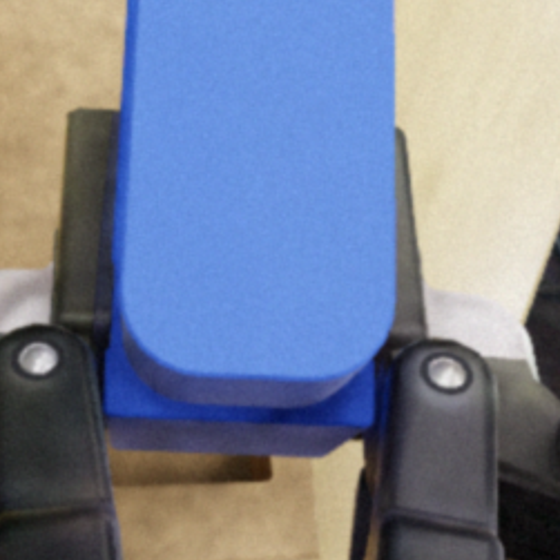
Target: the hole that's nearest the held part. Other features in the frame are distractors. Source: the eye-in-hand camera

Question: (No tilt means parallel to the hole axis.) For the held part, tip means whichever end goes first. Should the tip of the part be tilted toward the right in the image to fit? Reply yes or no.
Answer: no

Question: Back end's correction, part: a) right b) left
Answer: a

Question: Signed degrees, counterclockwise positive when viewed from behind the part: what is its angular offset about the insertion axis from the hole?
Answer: -6

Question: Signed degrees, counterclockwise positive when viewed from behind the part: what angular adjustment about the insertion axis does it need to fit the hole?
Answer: +6

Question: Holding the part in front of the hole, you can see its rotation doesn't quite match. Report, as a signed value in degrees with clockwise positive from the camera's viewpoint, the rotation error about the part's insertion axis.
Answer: +6 degrees

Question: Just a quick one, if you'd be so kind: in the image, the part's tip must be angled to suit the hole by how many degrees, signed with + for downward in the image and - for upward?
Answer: +2°
